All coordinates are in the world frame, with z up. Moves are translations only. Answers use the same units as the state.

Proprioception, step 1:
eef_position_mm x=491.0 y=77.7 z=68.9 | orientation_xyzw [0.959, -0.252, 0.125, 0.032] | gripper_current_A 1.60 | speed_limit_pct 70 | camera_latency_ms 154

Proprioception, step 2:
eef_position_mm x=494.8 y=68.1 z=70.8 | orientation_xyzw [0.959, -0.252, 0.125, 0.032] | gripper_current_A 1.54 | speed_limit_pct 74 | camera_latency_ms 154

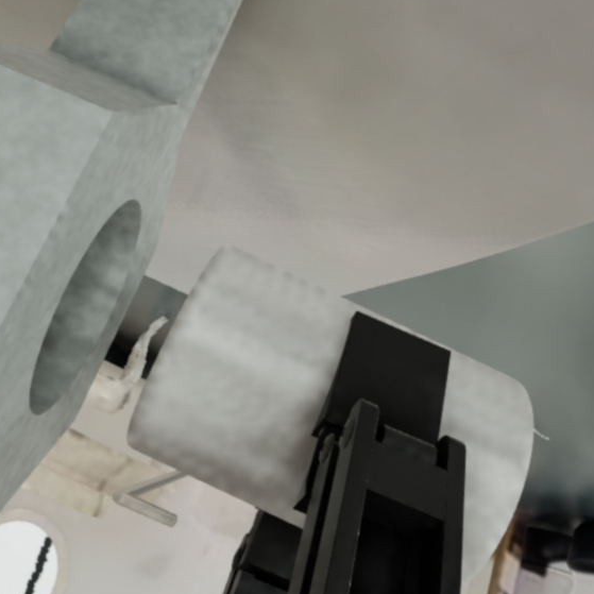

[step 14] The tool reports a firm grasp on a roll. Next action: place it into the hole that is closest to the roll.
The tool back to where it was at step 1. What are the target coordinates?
x=491.0 y=77.7 z=68.9
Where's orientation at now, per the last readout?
[0.959, -0.252, 0.125, 0.032]
